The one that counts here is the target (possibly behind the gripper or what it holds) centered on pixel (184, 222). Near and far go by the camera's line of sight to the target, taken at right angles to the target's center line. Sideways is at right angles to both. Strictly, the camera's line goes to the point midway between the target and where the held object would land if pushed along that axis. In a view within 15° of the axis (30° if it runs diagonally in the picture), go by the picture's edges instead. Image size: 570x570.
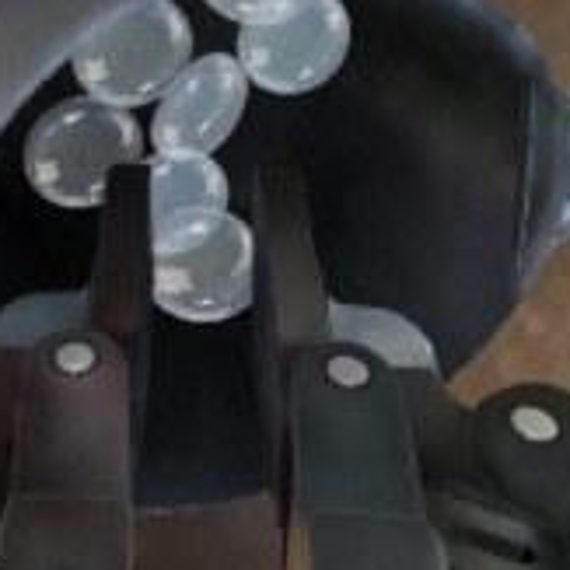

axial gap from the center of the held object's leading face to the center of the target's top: 6.8 mm
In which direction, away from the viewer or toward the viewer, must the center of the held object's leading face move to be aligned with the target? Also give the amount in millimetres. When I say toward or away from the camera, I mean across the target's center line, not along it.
0.0 mm
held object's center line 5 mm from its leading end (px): (201, 271)
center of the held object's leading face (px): (200, 249)
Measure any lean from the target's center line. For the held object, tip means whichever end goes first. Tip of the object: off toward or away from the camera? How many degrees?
Away, 11°
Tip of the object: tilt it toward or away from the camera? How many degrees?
Toward, 11°
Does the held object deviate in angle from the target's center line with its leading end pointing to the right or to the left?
right
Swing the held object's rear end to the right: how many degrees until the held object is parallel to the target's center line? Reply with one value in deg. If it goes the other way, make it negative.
18
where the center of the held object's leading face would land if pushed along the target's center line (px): (185, 221)
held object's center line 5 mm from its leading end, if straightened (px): (213, 270)
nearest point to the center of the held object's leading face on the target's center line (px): (200, 249)
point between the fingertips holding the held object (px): (202, 221)
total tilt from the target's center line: 21°
